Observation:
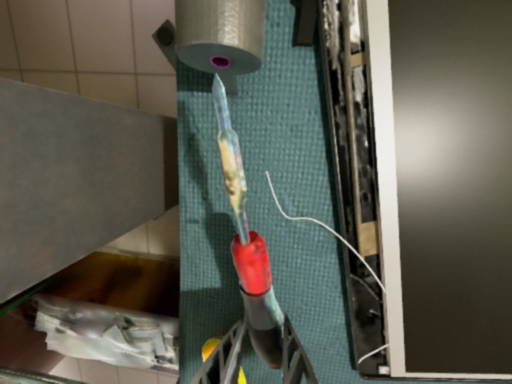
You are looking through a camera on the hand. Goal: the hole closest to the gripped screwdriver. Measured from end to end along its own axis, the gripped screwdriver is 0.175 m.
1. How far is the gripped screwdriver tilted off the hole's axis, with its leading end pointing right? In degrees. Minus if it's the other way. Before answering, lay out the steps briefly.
Leading end at (215, 73)
50 mm back along its center line: (244, 197)
If it were straight, that would be at (214, 204)
The difference has a component of 30.8 px right
At about 2.29 px/mm, that's 30.8 / 2.29 = 13.4 mm
Its back end leans asin(13.4 / 50) = 16° that way, so its leading end points left
So: -16

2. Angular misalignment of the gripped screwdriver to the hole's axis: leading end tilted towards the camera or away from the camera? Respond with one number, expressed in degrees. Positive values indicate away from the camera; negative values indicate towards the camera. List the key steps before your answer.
If it were straight, the gripped screwdriver would be seen about 75° from end-on
It's seen about 80° from end-on
Its back end leans 80 - 75 = 5° away from the camera, so its leading end points towards the camera
So: -5

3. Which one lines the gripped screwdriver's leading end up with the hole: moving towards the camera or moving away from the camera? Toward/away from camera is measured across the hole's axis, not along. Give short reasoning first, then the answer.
Leading end at (215, 73), hole at (220, 62)
Gap along the axis ≈ 4.4 mm
Pushed straight in, it lands at (215, 59)
Its miss has a component of 1.9 px towards the camera
Scale that way ≈ 1.0 px/mm
Offset = 1.9 / 1.0 = 1.9 mm
So: Away
